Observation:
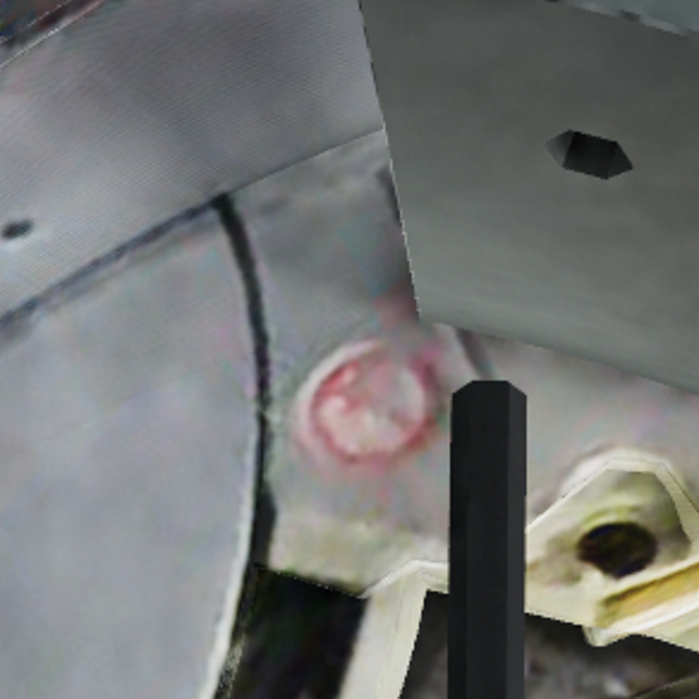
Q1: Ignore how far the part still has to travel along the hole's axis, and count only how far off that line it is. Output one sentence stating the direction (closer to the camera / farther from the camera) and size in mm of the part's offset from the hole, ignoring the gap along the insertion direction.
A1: The part is 2.3 mm farther from the camera.

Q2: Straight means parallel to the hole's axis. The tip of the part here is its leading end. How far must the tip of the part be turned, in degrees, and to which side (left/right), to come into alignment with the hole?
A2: 14 degrees, right

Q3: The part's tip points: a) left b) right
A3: a

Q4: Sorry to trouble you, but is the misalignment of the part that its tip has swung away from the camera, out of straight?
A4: Yes

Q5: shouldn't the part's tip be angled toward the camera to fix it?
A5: yes

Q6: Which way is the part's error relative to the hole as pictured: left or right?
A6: Left
